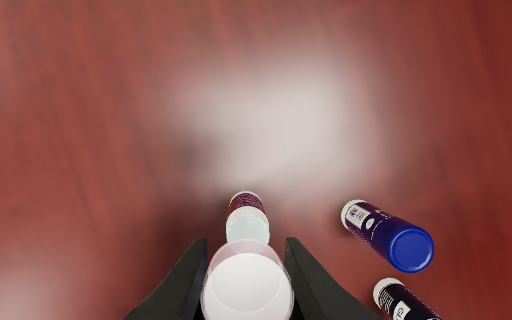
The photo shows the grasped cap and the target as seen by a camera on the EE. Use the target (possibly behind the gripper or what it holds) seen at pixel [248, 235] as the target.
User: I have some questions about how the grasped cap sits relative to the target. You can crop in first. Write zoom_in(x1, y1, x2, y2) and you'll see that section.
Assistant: zoom_in(140, 140, 320, 320)
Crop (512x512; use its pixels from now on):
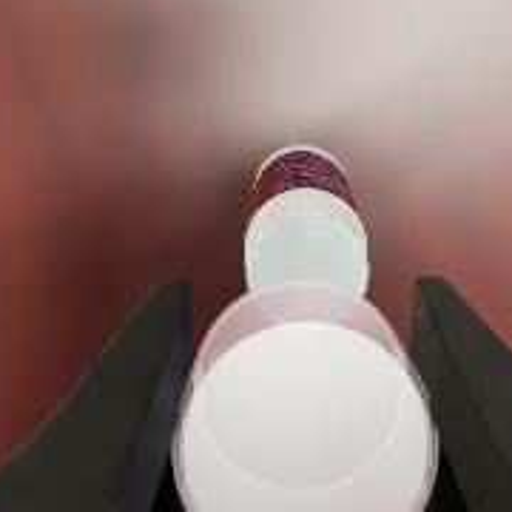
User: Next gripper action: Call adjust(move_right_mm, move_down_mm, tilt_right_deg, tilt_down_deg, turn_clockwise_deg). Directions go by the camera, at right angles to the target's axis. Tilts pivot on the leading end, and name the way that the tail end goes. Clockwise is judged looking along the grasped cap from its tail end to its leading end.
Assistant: adjust(2.1, 4.7, 0, 6, 0)
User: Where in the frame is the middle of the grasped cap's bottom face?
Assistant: [300, 386]
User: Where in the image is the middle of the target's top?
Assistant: [307, 272]
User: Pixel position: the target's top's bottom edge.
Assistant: [307, 333]
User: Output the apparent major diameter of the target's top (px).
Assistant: 123
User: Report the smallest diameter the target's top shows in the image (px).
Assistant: 119
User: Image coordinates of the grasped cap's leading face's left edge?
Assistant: [192, 388]
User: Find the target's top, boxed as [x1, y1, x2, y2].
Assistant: [246, 211, 368, 333]
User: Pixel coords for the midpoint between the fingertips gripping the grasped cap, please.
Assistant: [302, 319]
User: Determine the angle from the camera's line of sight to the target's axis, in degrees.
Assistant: 14
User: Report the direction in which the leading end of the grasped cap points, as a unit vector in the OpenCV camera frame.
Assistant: [-0.05, 0.06, 1.00]
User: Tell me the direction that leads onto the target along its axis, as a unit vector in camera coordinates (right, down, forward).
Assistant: [-0.04, -0.05, 1.00]
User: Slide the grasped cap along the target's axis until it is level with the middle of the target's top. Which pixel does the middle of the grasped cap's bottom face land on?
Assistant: [295, 247]
